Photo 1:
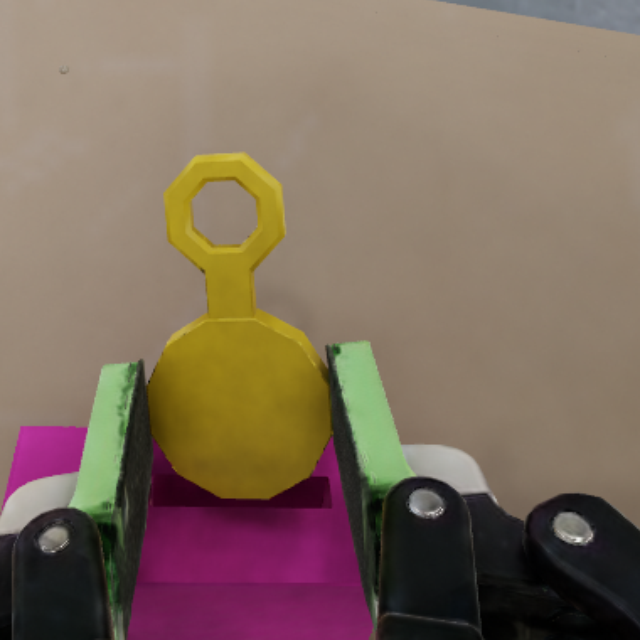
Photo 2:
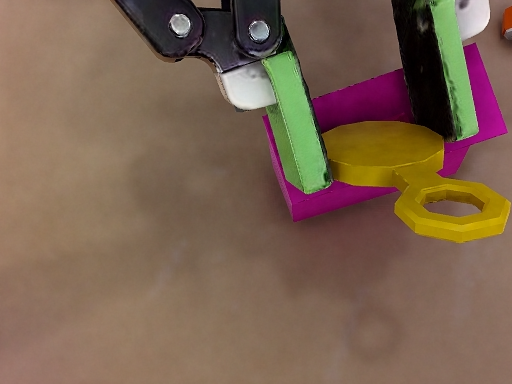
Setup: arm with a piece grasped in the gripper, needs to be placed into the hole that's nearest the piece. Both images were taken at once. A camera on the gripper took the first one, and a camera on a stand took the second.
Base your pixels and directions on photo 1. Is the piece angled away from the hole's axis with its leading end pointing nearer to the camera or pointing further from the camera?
nearer
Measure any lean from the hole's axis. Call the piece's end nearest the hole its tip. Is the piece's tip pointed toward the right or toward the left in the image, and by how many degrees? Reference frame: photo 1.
Toward the right, 12.2°
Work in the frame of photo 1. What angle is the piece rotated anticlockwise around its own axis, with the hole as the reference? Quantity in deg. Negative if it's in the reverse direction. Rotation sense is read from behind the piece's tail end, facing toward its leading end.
-10.7
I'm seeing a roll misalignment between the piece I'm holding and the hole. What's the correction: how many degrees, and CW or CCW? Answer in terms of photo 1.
10.7° CCW
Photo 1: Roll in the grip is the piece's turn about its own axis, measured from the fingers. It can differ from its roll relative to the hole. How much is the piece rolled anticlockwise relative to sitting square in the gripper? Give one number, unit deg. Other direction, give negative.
-10.3
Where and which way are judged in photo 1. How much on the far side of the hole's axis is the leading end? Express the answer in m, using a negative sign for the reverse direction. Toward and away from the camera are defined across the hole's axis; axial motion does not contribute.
-0.0021
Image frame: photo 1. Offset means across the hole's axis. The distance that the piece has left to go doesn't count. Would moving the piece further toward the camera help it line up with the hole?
No
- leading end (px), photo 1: [247, 490]
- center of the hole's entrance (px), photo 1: [241, 491]
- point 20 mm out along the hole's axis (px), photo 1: [249, 433]
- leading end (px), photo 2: [353, 131]
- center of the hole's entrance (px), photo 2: [356, 139]
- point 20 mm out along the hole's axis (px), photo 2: [365, 130]
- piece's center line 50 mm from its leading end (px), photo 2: [436, 196]
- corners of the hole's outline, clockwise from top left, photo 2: [300, 147], [405, 111], [412, 130], [306, 166]
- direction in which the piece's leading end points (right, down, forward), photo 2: [-0.23, -0.41, 0.88]
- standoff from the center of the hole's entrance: 0.0041 m
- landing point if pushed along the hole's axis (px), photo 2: [351, 133]
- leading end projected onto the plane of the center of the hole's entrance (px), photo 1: [245, 502]
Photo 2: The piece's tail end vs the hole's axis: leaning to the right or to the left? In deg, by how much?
right, 16.4°
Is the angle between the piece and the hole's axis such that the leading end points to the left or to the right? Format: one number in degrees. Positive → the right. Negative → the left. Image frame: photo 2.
-16.4
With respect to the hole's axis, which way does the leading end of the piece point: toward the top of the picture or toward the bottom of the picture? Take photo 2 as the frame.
up
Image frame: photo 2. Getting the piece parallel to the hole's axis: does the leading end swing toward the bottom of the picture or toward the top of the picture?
down
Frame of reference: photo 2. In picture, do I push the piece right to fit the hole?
Yes
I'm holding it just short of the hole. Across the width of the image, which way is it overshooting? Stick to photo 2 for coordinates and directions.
To the left.
